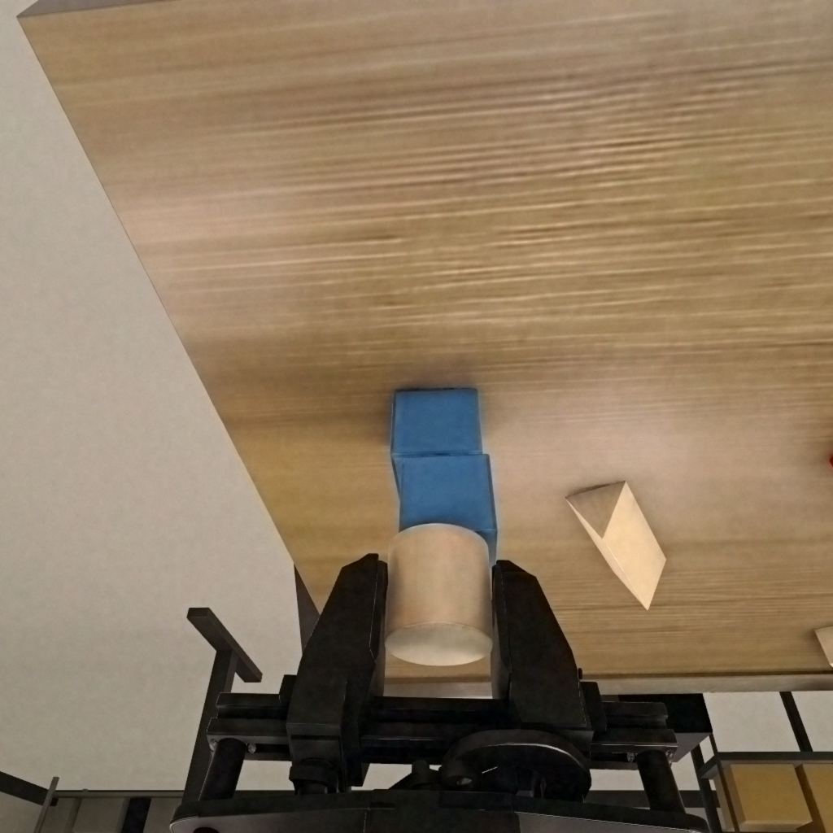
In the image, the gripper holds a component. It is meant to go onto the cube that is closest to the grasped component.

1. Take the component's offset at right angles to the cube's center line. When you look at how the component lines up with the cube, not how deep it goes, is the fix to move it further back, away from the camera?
Yes
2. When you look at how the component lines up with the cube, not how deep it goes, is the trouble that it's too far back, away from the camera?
No
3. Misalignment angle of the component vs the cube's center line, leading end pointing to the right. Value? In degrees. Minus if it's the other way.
1
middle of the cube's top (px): x=449, y=556
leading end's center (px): x=438, y=548
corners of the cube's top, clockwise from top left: x=397, y=533, x=498, y=530, x=496, y=576, x=405, y=578
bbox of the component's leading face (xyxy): [388, 522, 488, 572]
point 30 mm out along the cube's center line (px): x=451, y=655
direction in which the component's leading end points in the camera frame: [0.03, -0.75, 0.66]
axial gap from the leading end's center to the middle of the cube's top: 1.2 mm
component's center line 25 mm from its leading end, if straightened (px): x=439, y=631
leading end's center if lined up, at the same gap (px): x=449, y=559
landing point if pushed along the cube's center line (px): x=438, y=545
